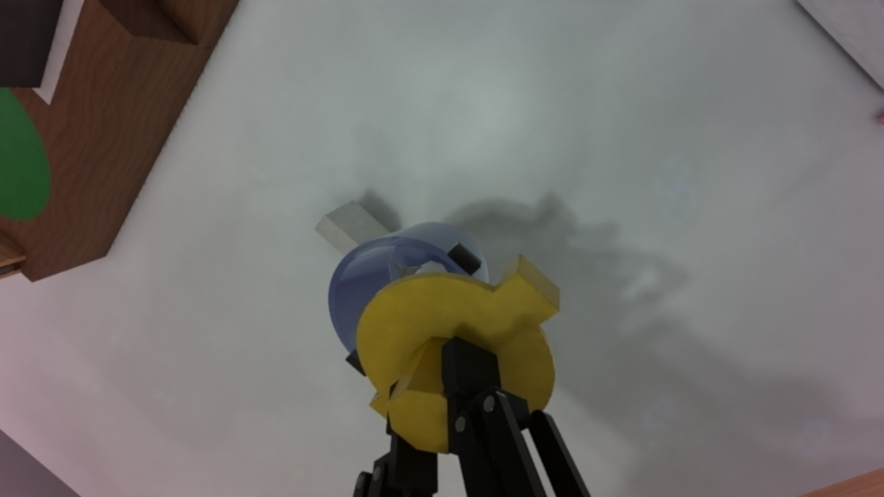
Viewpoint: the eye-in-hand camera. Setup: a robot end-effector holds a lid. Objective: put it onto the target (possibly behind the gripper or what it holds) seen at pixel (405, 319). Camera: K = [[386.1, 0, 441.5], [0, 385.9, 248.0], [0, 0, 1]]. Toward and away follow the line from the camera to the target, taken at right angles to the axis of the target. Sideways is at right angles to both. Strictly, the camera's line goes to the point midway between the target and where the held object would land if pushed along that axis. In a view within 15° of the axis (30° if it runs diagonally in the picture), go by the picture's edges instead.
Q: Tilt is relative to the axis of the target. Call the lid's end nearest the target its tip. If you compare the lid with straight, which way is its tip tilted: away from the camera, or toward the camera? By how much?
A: Toward the camera, 5 degrees

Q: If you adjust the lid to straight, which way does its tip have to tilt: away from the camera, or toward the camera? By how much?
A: Away from the camera, 5 degrees

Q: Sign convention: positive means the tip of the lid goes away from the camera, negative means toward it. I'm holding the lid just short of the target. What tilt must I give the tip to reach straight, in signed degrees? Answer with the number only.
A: 5

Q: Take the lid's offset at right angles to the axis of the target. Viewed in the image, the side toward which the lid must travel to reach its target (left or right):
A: Left

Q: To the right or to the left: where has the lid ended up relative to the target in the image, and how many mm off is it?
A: To the right, 21 mm

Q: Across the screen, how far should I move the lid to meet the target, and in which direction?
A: 21 mm to the left
